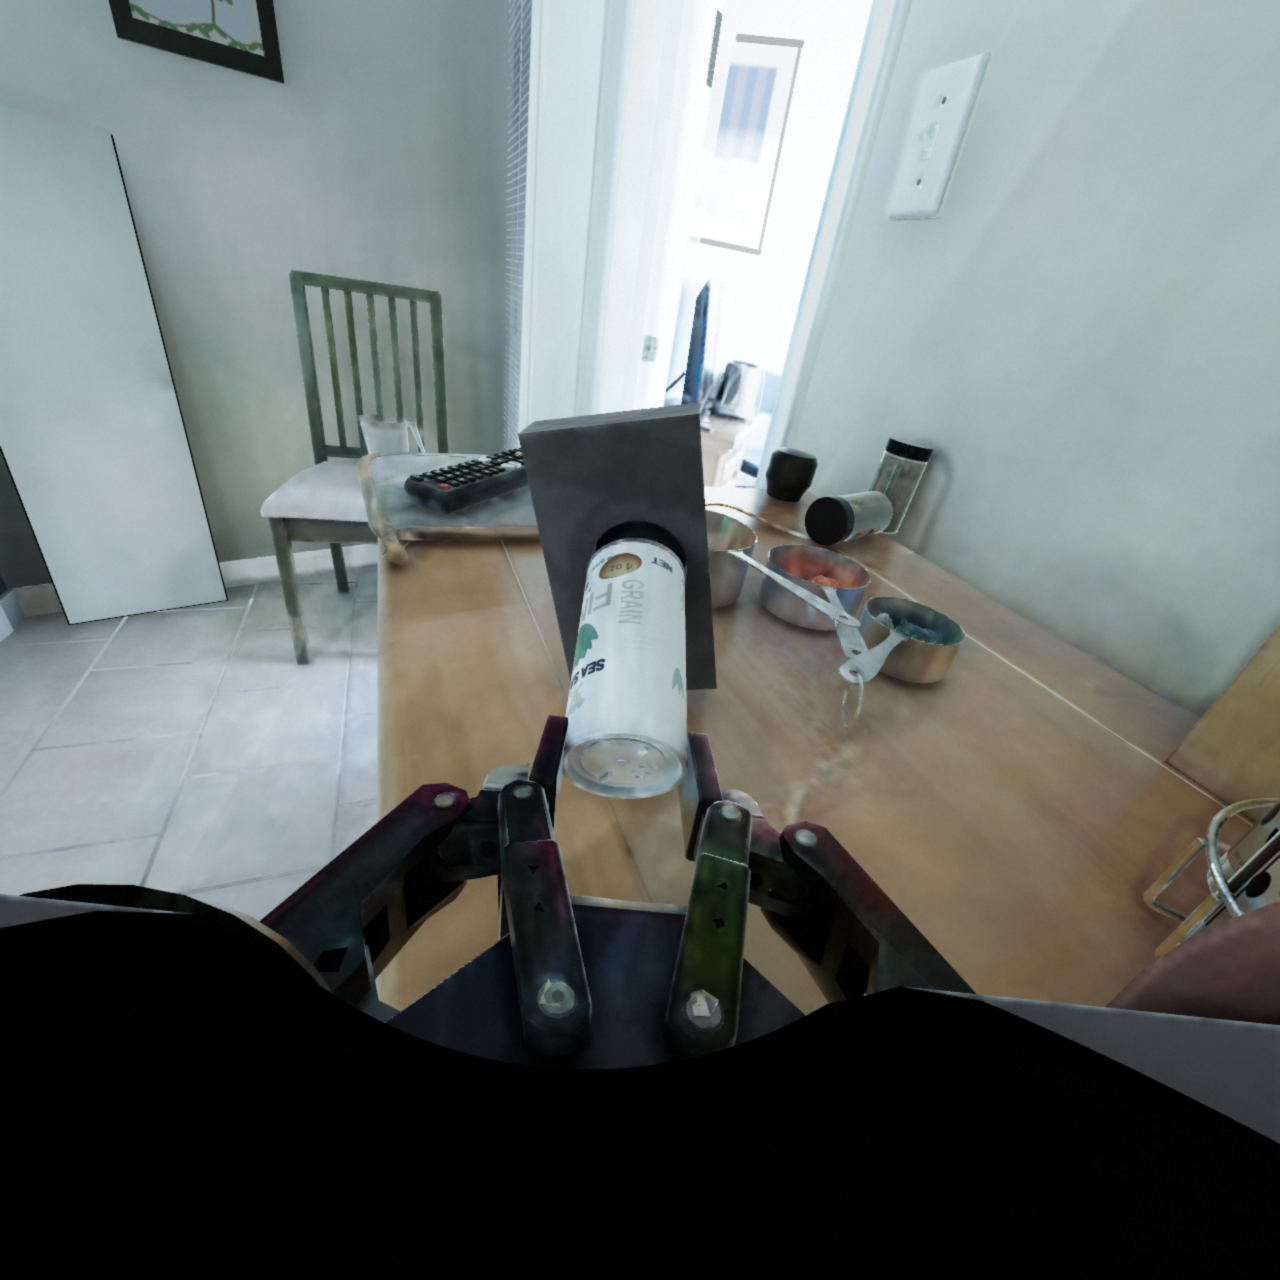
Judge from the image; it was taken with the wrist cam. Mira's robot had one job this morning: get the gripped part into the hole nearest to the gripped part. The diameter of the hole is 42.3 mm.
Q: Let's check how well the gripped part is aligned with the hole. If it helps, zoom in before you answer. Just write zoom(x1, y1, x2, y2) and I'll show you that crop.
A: zoom(430, 400, 850, 820)
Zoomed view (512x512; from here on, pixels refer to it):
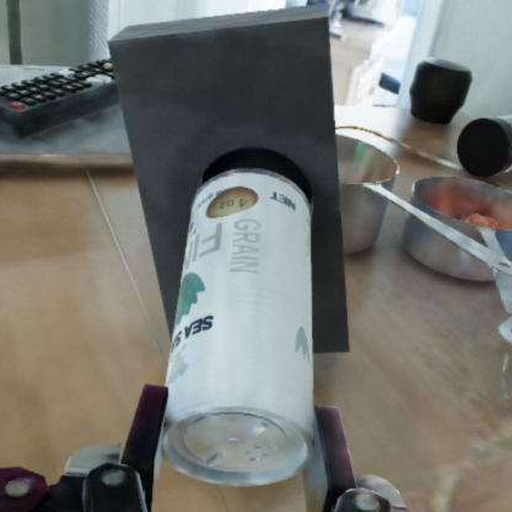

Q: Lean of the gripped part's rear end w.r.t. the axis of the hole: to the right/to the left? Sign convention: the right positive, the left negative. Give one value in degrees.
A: 5

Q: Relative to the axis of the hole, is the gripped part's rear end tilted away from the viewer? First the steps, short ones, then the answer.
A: Leading end at (251,215)
50 mm back along its center line: (243,327)
If it were straight, that would be at (236,287)
The difference has a component of 42.7 px away from the viewer
At about 2.92 px/mm, that's 42.7 / 2.92 = 14.6 mm
Its rear end leans asin(14.6 / 50) = 17° that way, so its leading end points toward the viewer
So: yes

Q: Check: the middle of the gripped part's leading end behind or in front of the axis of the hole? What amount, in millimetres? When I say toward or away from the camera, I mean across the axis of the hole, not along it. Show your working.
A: Leading end at (251,215), hole at (254,204)
Gap along the axis ≈ 11.1 mm
Pushed straight in, it lands at (253,202)
Its miss has a component of 1.4 px toward the viewer
Scale that way ≈ 2.58 px/mm
Offset = 1.4 / 2.58 = 0.5 mm
So: 0.5 mm in front
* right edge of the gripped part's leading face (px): (310,223)
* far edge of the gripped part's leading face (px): (241,256)
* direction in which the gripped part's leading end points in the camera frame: [0.04, -0.74, 0.67]
